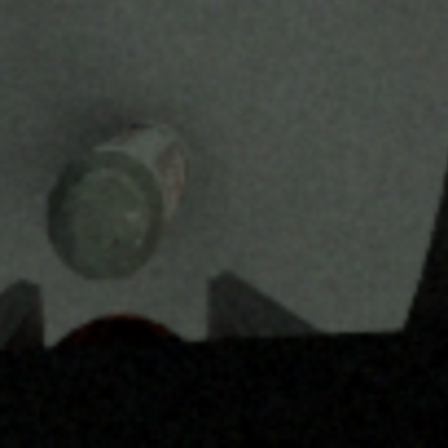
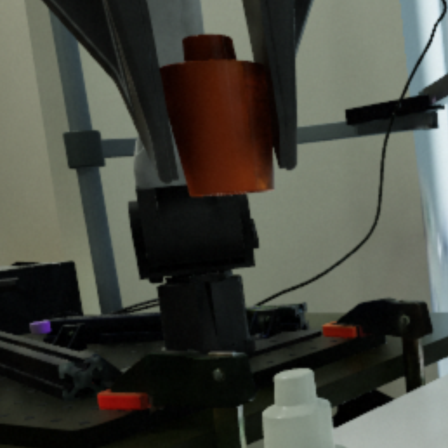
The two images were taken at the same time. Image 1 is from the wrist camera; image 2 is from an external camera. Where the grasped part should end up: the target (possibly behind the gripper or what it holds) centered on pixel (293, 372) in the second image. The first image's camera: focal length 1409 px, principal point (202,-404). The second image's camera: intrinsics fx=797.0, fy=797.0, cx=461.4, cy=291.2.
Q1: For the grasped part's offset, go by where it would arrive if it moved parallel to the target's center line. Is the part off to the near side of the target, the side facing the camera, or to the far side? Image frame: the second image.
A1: far
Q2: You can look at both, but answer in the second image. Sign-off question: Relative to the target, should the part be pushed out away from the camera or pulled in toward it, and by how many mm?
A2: In toward the camera, 12 mm
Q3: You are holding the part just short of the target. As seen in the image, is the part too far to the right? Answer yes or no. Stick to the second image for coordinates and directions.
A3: No
